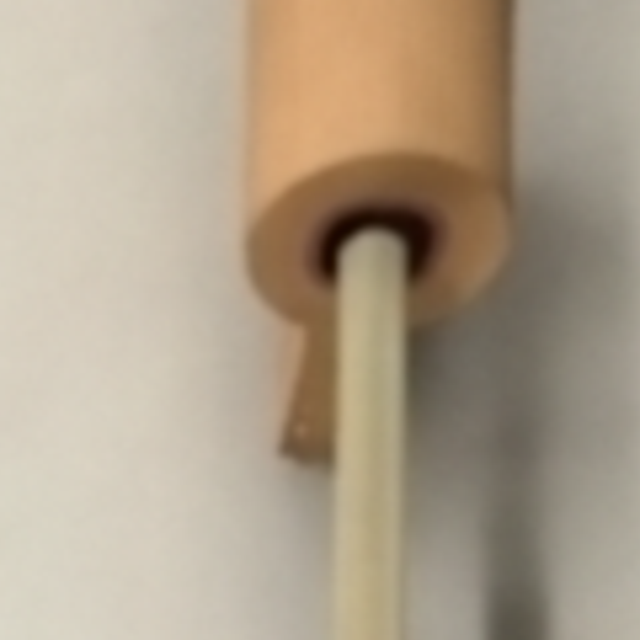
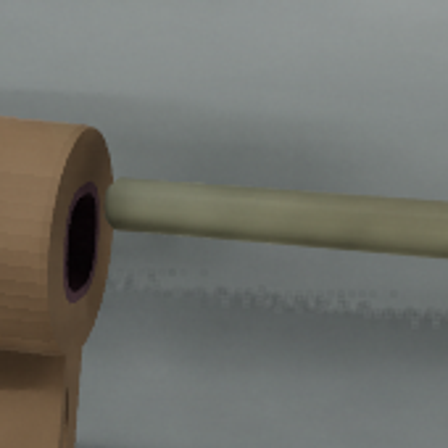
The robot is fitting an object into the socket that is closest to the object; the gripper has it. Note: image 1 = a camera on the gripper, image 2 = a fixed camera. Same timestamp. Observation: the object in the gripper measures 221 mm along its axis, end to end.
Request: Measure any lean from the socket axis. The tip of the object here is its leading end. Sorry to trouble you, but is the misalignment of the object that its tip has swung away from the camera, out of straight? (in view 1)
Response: Yes

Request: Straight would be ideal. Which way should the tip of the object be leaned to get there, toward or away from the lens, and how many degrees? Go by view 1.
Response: Toward the lens, 2°

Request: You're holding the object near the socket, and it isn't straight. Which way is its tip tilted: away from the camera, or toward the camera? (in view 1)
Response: away

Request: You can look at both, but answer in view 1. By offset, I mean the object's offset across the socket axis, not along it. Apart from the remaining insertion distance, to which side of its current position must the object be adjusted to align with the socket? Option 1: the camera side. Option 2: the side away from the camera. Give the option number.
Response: 2

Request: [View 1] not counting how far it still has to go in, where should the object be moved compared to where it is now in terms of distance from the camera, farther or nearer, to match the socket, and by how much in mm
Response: farther, 3.4 mm
